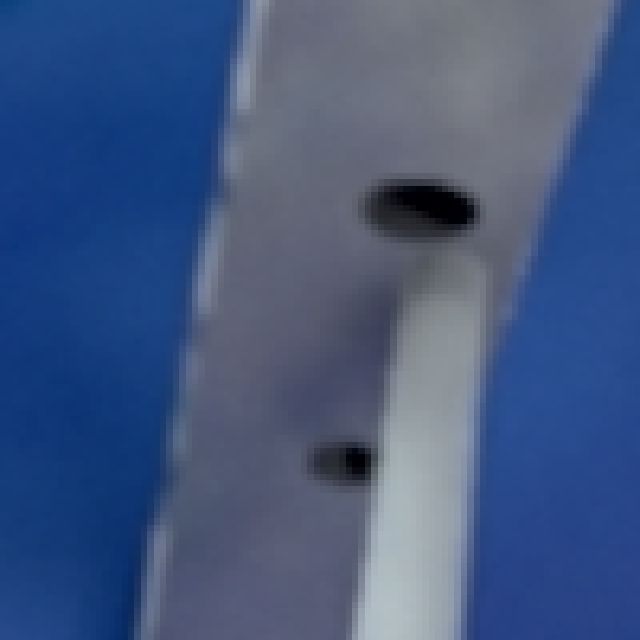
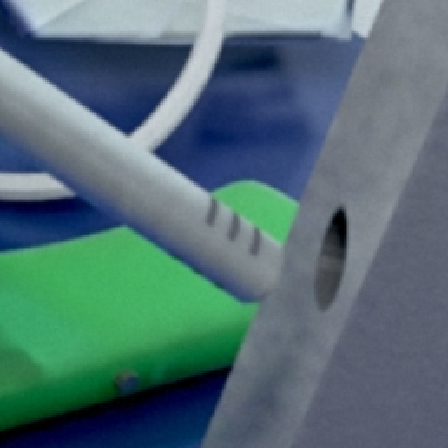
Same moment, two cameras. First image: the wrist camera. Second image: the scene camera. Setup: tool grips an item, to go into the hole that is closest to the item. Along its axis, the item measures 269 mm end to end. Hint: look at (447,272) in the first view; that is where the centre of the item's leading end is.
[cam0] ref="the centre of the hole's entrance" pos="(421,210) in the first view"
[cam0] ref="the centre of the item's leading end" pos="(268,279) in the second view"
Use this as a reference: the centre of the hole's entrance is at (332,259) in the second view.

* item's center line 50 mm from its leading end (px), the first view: (431,569)
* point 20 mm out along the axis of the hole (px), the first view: (409,375)
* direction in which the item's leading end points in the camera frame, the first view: [0.02, -0.45, 0.89]
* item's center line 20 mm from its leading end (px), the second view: (100,170)
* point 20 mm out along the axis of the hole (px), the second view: (130,218)
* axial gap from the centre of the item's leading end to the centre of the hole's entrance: 6 mm
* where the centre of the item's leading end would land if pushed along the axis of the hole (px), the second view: (329,291)
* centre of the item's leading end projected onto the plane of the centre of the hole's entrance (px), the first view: (450,224)
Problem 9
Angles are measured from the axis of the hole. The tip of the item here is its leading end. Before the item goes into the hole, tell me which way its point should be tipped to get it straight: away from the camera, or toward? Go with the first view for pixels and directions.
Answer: Toward
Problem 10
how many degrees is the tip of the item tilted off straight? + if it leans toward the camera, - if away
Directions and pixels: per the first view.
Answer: -24°
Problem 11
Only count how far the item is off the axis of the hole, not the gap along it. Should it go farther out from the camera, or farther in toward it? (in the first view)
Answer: Farther in toward the camera, 2 mm.
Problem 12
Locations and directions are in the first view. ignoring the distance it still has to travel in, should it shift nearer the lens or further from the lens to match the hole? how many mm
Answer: nearer the lens, 2 mm
